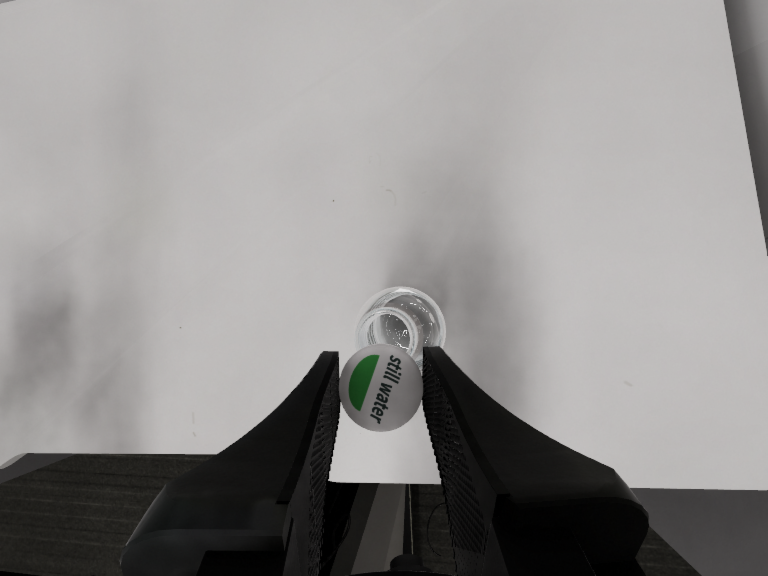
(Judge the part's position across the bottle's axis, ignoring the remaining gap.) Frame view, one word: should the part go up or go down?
up
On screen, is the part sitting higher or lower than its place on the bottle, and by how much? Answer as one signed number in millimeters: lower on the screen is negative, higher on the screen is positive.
-17 mm
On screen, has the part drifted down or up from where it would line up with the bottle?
Down
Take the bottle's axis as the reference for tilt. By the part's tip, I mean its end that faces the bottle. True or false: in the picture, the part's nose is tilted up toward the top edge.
False
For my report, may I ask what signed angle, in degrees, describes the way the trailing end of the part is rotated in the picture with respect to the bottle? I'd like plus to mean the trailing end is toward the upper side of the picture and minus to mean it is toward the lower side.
+5.4°
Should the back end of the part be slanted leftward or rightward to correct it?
It should be slanted leftward.
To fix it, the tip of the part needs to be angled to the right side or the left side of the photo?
It needs to be angled to the right side.
